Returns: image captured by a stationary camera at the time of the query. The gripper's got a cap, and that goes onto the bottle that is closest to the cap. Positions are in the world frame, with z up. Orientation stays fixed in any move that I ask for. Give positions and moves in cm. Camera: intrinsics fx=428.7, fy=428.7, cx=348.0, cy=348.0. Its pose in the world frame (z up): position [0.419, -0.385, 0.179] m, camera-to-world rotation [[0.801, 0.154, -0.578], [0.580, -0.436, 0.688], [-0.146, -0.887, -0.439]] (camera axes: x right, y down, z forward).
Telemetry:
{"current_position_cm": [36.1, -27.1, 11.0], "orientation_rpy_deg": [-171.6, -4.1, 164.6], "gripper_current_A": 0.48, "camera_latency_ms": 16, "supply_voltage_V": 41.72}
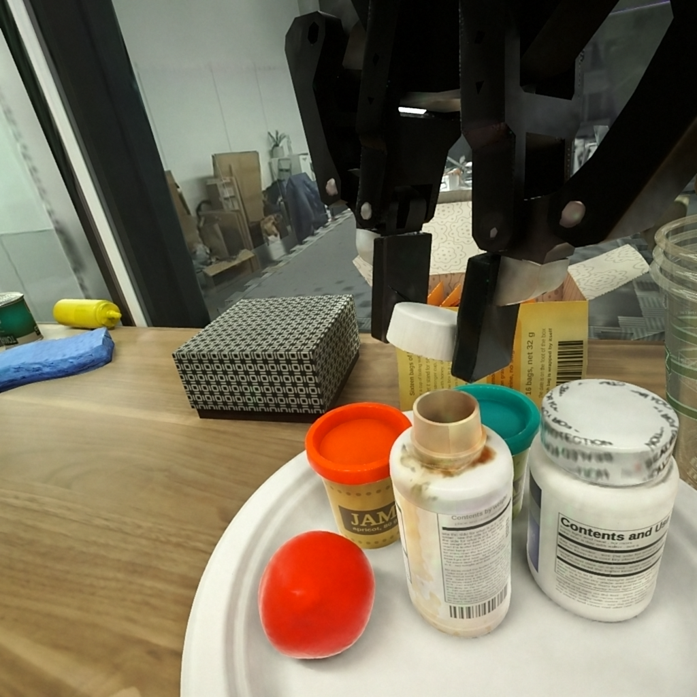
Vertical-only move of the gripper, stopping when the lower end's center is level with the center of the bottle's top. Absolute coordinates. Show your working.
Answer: Now at [36.1, -27.1, 11.0]
Move by [0.0, 0.0, -2.0]
x: 36.1 + 0.0 = 36.1
y: -27.1 + 0.0 = -27.1
z: 11.0 - 2.0 = 9.0
Answer: [36.1, -27.1, 9.0]
